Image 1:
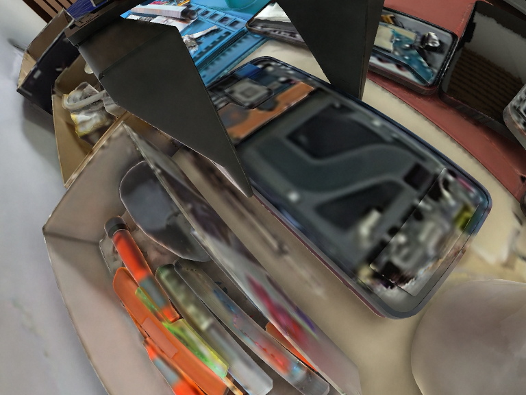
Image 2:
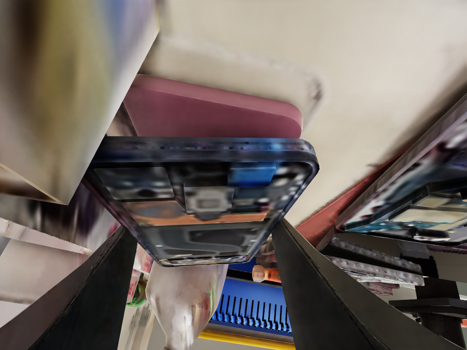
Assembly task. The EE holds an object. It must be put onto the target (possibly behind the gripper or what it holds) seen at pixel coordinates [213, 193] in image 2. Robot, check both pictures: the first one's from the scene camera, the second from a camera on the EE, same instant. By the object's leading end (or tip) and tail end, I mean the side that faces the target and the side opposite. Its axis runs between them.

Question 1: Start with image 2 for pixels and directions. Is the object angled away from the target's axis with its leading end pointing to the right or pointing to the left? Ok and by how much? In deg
13° left
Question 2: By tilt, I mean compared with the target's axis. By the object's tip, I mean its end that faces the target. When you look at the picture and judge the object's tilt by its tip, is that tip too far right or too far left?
The tip is too far left.
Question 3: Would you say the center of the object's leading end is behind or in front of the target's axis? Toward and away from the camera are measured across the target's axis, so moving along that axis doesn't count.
In front
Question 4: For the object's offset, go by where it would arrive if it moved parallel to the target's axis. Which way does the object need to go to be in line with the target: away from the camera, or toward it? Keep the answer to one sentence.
It needs to go away from the camera.
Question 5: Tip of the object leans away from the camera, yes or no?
Yes
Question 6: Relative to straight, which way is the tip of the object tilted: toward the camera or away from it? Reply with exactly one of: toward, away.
away
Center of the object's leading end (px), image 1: (317, 150)
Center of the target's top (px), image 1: (328, 175)
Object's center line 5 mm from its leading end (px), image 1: (317, 143)
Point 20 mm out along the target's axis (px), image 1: (325, 159)
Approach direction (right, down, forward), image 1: [0.29, 0.30, 0.91]
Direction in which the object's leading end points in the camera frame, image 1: [0.15, 0.50, 0.85]
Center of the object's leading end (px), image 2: (205, 225)
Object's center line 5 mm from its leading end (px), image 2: (205, 234)
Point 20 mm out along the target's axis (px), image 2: (206, 223)
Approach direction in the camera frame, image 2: [0.16, -0.87, 0.47]
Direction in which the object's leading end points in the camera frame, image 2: [-0.08, -0.86, 0.50]
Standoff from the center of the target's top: 22.9 mm
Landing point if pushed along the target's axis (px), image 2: (213, 190)
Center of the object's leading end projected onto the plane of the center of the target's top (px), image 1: (321, 169)
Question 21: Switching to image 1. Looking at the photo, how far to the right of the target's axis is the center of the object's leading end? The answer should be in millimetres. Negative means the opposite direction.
-3.2
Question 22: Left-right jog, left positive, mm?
-3.2 mm
